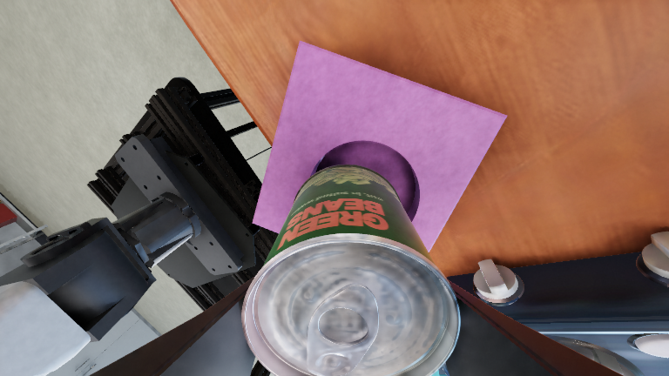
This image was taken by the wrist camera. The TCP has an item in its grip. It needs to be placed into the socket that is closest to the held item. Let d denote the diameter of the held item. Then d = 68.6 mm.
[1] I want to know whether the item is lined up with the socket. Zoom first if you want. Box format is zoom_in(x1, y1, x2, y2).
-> zoom_in(250, 40, 580, 370)
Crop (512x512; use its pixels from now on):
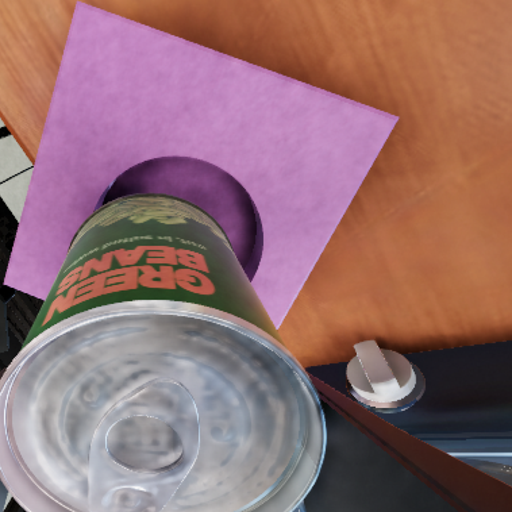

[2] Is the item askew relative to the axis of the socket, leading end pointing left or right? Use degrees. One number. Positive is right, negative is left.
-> -7

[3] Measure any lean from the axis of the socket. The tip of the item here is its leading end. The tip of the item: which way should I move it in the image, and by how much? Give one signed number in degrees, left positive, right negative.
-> -7°

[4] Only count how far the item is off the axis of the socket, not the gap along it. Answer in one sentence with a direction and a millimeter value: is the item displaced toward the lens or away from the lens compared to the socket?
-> It is displaced 12.9 mm away from the lens.

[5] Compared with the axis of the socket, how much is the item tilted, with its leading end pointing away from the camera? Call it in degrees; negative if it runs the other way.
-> -2

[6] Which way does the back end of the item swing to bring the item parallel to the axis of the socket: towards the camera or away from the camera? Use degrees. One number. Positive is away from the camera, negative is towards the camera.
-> -2

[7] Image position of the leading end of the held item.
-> (149, 274)

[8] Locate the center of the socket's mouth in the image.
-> (173, 243)

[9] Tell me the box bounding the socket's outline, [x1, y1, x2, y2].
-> [89, 156, 262, 320]

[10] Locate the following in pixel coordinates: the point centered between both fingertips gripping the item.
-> (147, 367)

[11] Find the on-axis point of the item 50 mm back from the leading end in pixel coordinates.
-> (151, 356)

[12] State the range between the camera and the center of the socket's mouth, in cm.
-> 15.1 cm

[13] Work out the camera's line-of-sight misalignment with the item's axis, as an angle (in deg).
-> 27 degrees

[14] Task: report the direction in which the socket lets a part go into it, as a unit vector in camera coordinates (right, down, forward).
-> [0.15, -0.28, 0.95]

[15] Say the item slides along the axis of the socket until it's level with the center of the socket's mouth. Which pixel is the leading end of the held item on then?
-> (151, 268)

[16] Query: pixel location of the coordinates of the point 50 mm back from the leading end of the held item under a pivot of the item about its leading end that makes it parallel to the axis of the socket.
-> (130, 345)

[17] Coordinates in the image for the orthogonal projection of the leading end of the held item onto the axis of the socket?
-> (172, 248)
